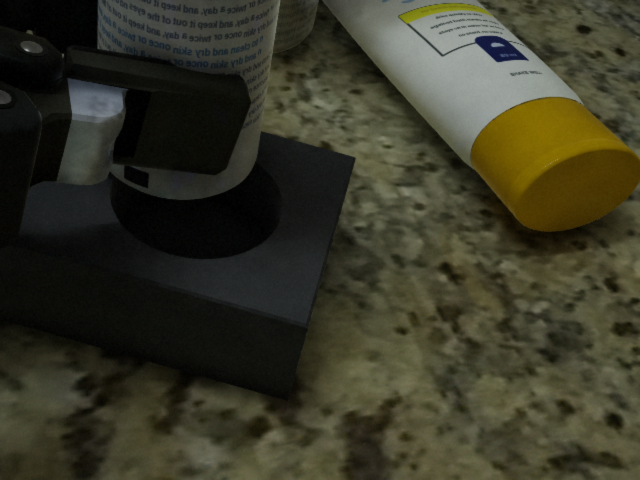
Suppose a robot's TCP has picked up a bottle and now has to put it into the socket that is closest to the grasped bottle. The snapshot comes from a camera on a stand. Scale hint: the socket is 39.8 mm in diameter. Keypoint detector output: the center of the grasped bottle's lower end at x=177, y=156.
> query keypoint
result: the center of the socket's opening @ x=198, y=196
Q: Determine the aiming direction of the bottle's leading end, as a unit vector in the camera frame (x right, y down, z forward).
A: [-0.16, 0.74, 0.66]
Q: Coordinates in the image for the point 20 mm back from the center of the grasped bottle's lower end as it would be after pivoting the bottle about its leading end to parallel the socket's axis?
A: x=184, y=88
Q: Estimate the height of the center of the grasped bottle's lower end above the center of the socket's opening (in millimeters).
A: 1
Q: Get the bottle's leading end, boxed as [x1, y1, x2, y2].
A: [101, 113, 251, 204]
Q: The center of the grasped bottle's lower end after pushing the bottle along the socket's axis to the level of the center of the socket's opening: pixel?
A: x=177, y=159
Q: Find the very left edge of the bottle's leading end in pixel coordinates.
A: x=102, y=148
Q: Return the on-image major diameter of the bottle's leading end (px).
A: 149
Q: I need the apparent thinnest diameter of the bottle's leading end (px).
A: 90
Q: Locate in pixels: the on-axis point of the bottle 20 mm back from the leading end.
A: x=183, y=85
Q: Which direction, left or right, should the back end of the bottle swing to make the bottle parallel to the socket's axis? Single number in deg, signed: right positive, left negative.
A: 1
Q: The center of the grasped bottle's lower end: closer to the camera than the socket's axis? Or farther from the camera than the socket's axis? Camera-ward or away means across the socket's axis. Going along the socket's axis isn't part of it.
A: farther
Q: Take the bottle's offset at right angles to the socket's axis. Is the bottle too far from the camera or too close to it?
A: Too far from the camera, by 12 mm.
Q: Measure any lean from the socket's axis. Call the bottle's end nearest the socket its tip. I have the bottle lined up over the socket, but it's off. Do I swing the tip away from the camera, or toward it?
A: Away from the camera.
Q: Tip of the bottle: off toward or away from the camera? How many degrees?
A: Toward, 3°
